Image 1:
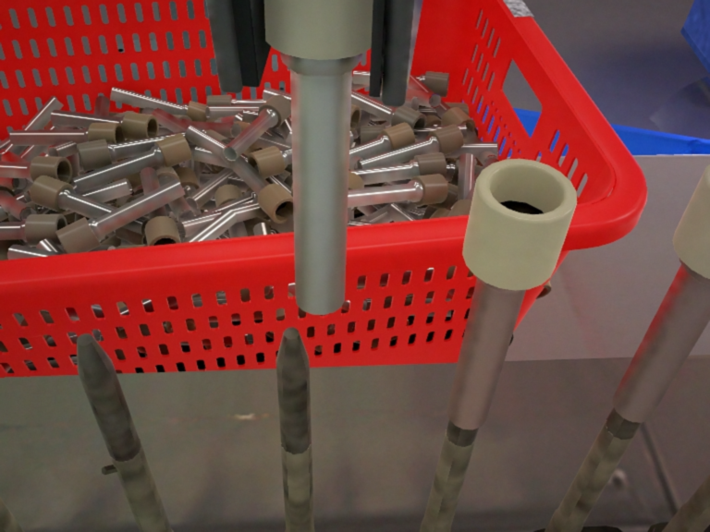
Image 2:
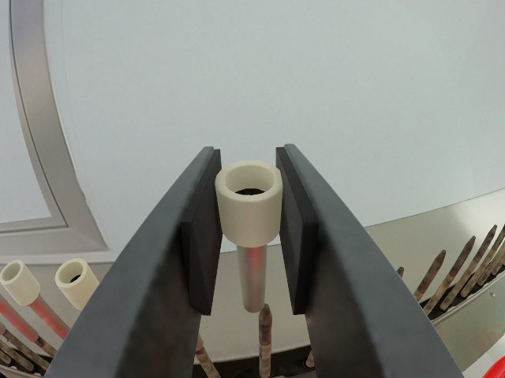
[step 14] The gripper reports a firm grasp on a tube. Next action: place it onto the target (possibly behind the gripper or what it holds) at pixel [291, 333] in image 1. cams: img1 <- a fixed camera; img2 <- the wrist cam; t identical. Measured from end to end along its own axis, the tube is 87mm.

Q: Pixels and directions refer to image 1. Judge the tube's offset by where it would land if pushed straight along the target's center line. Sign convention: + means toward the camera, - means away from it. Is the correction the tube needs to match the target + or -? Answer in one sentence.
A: The correction is +.

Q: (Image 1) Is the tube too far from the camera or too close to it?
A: Too far from the camera, by 2.8 mm.

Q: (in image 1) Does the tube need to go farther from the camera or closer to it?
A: Closer to the camera, by 2.8 mm.

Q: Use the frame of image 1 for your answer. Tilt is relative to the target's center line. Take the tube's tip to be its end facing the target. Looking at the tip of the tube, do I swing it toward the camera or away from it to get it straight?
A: Away

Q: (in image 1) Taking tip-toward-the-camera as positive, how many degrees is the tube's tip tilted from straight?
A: 7.8 degrees

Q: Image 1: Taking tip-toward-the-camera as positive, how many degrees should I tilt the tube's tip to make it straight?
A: -7.8 degrees

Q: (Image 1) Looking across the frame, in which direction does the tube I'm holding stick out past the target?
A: To the right.
